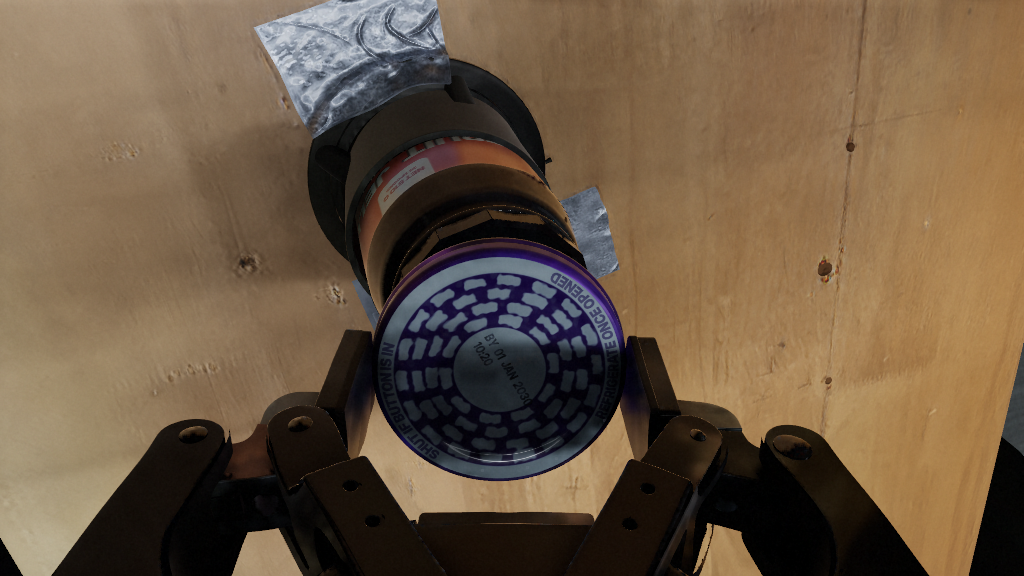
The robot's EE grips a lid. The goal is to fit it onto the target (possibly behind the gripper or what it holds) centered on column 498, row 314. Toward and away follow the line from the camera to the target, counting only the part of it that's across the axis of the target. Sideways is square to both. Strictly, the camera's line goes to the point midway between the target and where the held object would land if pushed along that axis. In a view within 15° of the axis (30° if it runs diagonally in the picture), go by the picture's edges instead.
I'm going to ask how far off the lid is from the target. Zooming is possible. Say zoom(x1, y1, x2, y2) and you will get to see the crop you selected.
zoom(250, 90, 720, 560)
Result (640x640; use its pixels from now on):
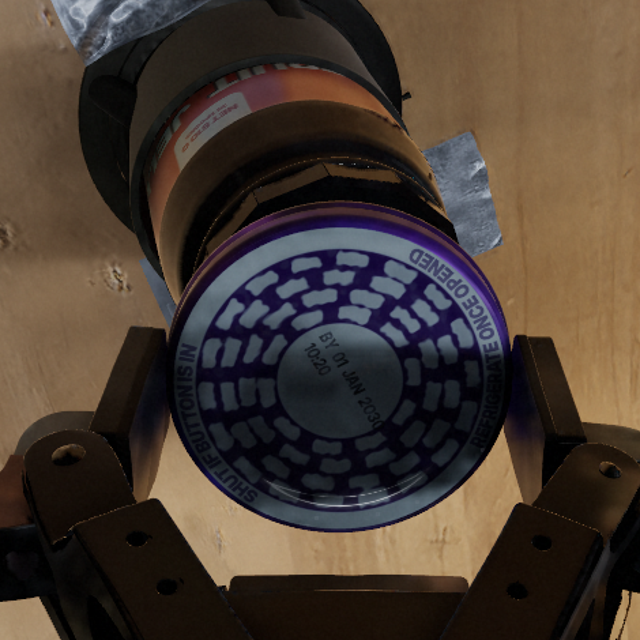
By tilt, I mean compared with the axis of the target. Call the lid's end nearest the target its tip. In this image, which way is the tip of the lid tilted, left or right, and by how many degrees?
Right, 8.8 degrees
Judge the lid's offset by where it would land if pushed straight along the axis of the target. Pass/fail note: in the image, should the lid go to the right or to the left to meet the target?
To the right
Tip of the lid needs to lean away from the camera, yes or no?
No
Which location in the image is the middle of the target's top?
(338, 305)
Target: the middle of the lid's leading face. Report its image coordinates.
(339, 365)
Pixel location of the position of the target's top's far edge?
(385, 406)
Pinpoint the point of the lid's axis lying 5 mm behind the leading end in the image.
(339, 376)
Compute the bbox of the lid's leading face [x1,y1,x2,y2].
[167, 199, 509, 513]
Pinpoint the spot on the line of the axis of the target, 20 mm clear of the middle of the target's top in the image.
(361, 351)
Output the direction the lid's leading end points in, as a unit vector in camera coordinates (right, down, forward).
[-0.03, -0.33, 0.94]
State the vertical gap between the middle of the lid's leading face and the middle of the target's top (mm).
23.9
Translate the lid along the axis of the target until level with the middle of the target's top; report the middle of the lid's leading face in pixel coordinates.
(313, 309)
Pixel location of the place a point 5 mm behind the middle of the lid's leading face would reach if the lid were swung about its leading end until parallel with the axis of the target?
(345, 378)
